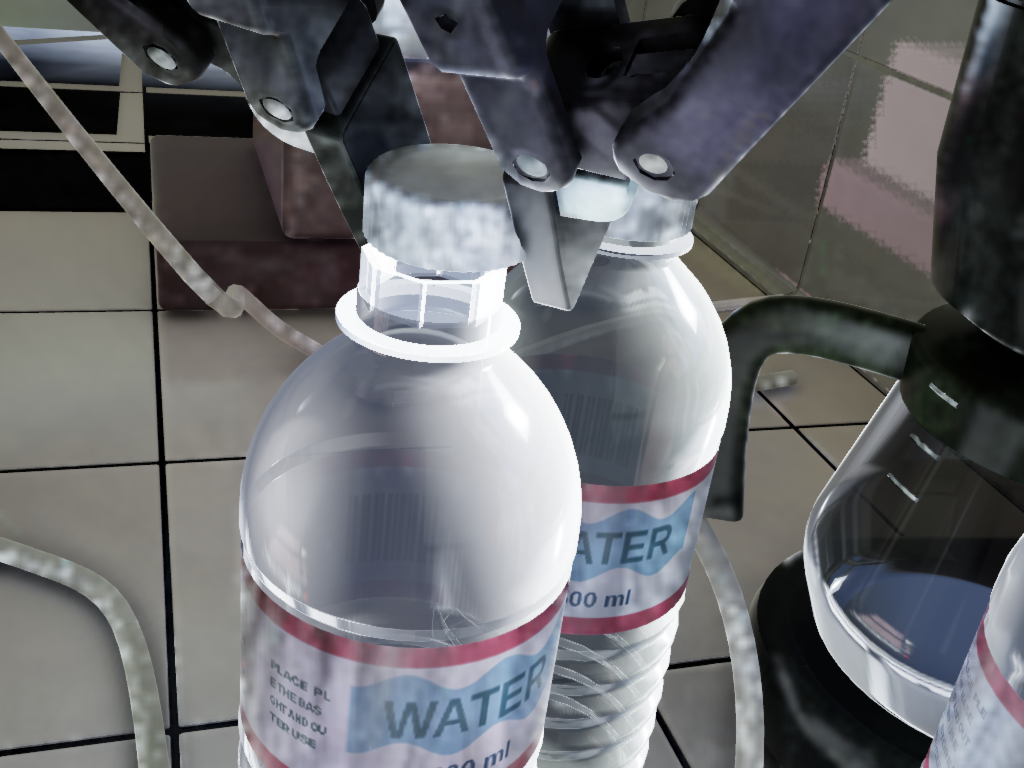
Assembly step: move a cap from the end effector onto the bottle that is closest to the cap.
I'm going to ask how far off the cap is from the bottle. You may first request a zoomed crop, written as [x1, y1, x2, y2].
[200, 20, 530, 350]
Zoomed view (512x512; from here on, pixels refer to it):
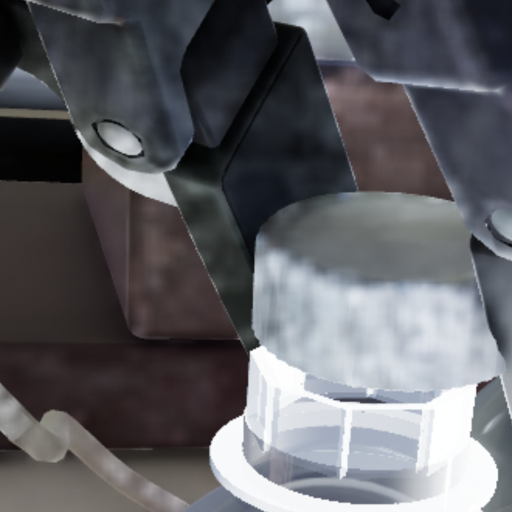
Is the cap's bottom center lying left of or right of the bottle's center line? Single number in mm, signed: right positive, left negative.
3
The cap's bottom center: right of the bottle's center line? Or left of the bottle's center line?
Right
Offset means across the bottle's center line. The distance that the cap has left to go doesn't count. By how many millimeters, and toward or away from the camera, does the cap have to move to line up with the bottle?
3 mm toward the camera.
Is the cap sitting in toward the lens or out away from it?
out
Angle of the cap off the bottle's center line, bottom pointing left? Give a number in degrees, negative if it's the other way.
-1
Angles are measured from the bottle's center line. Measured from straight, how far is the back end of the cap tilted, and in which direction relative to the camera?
3°, toward the camera
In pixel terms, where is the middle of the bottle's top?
(363, 367)
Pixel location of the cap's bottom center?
(390, 333)
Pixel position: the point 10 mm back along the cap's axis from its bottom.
(396, 246)
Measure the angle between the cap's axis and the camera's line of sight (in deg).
67
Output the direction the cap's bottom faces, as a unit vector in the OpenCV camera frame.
[-0.10, 0.85, 0.51]
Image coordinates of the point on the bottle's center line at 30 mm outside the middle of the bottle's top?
(388, 87)
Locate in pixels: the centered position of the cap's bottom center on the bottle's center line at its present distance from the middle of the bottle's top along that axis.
(365, 340)
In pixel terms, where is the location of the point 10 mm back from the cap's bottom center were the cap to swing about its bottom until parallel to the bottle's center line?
(399, 245)
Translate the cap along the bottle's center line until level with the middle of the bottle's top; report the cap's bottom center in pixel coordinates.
(387, 360)
